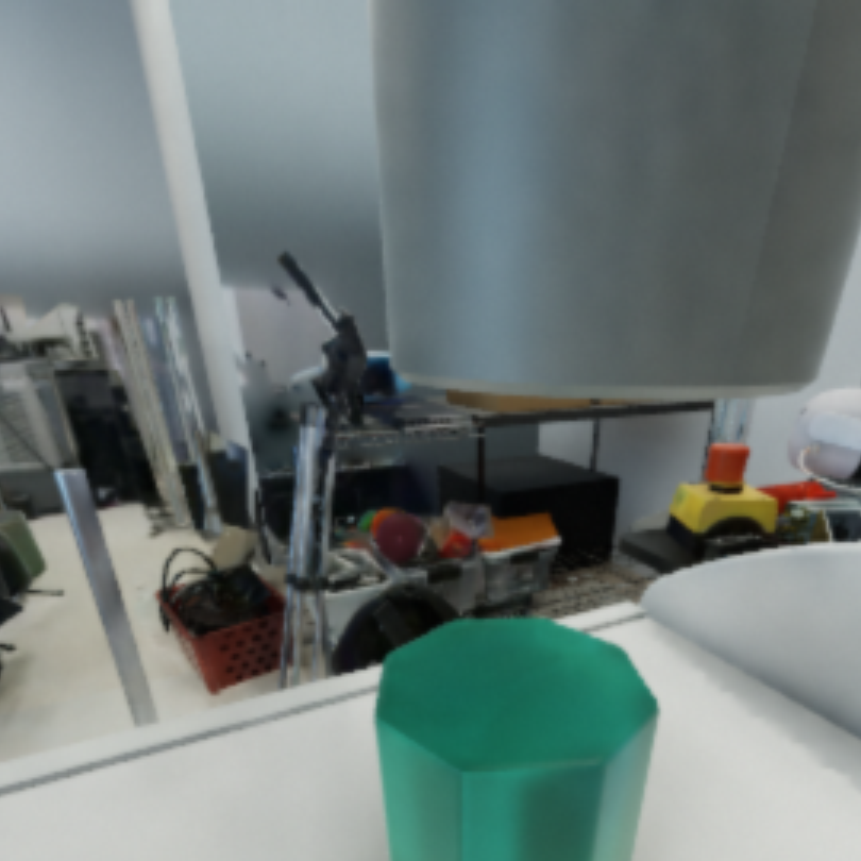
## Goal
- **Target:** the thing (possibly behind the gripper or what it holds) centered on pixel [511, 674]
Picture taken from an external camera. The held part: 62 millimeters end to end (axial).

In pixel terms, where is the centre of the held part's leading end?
[589, 377]
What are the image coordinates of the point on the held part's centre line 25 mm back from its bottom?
[621, 67]
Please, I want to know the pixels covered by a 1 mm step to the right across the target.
6.9
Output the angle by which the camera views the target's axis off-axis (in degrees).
57°
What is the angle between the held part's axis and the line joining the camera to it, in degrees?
86°
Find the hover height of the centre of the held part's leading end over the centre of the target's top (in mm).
39.8 mm
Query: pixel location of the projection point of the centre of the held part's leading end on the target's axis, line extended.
[520, 377]
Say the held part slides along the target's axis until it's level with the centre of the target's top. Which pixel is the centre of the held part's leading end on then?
[564, 681]
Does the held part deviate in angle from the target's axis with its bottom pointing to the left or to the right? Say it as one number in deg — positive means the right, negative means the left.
-1
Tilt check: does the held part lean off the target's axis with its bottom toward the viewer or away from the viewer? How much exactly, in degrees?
away, 1°
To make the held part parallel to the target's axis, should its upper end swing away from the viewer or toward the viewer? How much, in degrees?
away, 1°
